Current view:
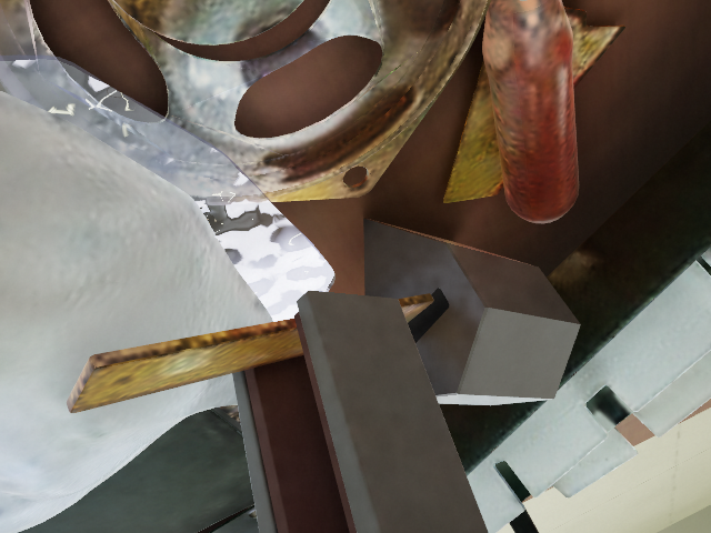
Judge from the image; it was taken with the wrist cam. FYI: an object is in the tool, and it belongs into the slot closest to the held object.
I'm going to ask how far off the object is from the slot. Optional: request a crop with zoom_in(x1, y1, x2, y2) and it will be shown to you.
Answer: zoom_in(170, 120, 540, 490)
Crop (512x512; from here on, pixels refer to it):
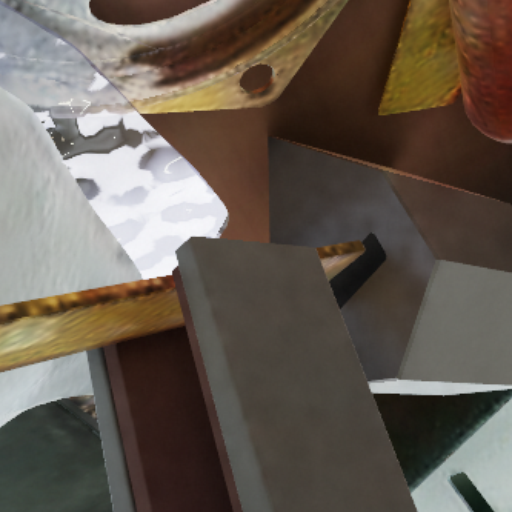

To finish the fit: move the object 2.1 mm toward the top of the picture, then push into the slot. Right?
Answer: No. That move goes the wrong way. Tilt the object's rear end 14° toward the top of the picture and 9° further from the camera, pivoting on its leading end. Twist it 10° anticlockwise, as seen from its rear end. Move the object 2.1 mm toward the bottom of the picture. Then guide it straight in.

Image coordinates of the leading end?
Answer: (337, 267)

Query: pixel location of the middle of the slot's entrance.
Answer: (345, 281)

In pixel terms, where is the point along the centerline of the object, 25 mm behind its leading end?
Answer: (224, 292)

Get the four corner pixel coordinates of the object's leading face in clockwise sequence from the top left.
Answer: (307, 283), (363, 238), (370, 249), (313, 294)

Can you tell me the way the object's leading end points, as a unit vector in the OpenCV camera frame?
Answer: [0.68, -0.09, 0.72]

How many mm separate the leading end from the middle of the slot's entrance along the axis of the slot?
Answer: 1.6 mm

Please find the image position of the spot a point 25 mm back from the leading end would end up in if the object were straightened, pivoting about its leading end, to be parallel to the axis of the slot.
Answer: (209, 246)

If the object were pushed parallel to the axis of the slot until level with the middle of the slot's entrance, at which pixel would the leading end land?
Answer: (345, 268)
